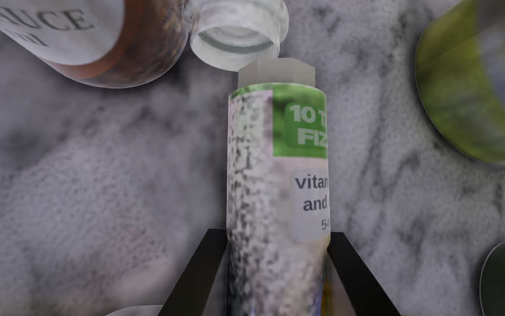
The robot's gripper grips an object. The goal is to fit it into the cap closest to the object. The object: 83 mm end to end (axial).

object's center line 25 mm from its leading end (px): (276, 155)
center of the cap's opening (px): (235, 52)
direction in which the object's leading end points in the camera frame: [0.01, -0.99, 0.13]

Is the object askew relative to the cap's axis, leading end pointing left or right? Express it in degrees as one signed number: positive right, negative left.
-1.3

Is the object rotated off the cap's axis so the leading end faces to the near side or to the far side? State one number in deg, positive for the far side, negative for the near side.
-1.0

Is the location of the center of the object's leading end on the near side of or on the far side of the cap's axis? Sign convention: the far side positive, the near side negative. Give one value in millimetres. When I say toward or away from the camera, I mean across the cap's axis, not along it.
-3.1

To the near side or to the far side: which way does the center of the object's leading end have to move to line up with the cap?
far side
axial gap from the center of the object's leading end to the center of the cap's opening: 8.5 mm
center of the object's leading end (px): (276, 74)
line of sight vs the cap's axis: 60.6°

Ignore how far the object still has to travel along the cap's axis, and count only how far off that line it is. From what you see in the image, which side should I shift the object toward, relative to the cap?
The left

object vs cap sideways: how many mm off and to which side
13.3 mm, right
